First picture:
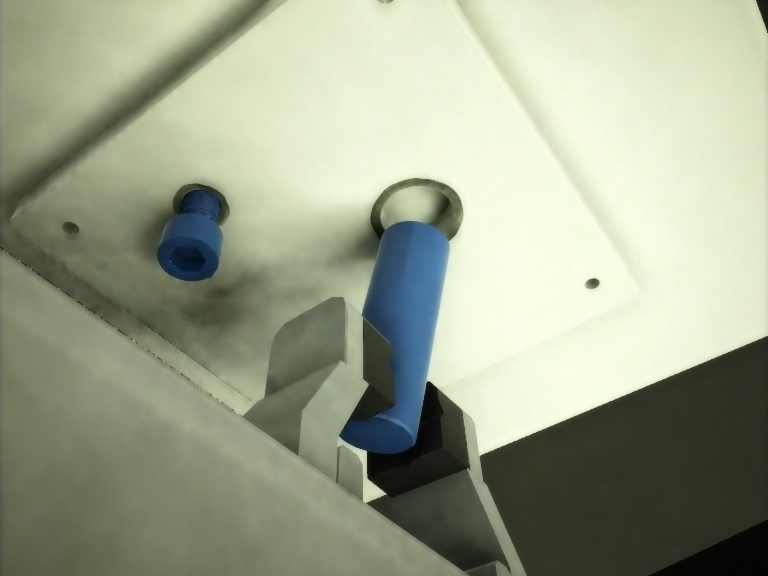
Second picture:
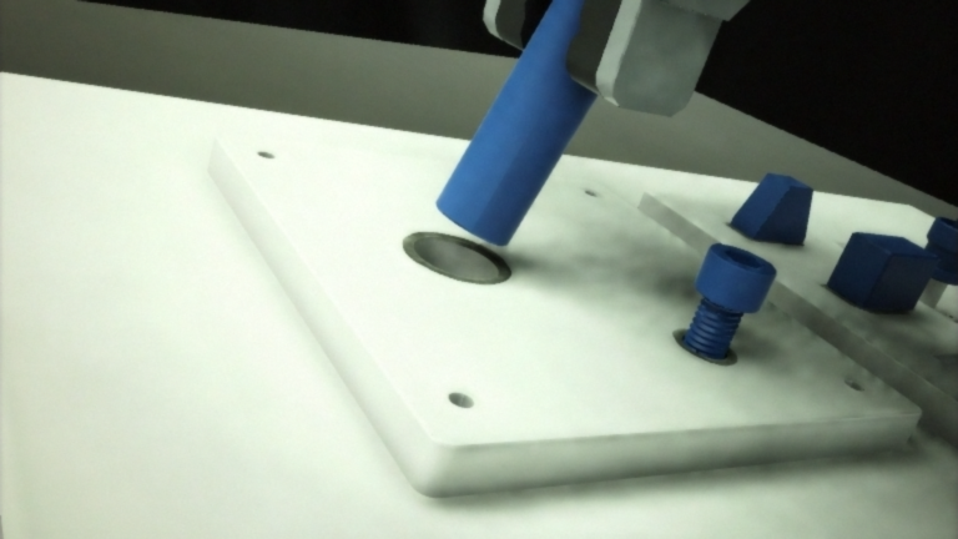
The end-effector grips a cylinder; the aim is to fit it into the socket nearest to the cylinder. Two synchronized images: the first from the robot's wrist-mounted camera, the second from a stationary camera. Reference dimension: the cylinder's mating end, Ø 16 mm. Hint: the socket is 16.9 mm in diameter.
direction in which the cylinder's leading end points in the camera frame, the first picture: [0.18, -0.77, 0.61]
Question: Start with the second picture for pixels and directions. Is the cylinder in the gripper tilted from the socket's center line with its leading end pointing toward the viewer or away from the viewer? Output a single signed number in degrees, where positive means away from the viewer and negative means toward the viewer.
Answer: -9
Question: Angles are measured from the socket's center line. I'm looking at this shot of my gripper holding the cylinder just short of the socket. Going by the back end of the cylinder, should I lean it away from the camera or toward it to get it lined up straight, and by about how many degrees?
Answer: Toward the camera, 9°
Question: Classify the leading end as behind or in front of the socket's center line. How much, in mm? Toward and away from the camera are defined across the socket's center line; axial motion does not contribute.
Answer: 3.5 mm behind
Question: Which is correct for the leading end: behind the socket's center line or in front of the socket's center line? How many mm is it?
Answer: 3.5 mm behind
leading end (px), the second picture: x=470, y=225
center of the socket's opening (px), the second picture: x=457, y=257
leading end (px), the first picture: x=415, y=244
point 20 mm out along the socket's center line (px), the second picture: x=488, y=159
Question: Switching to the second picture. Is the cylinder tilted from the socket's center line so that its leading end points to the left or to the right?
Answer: left
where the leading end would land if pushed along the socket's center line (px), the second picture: x=462, y=251
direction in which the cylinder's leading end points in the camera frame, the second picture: [-0.50, 0.84, 0.20]
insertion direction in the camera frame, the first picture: [-0.03, -0.67, 0.74]
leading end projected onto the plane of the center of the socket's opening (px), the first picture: x=414, y=228
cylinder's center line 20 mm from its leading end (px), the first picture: x=401, y=313
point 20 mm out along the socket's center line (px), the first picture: x=423, y=273
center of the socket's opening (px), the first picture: x=417, y=216
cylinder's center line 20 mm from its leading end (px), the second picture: x=524, y=134
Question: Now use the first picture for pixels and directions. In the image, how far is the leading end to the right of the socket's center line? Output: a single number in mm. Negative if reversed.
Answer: -0.9
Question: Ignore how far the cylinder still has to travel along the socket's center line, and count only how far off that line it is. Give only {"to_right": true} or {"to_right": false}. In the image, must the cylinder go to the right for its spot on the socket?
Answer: {"to_right": true}
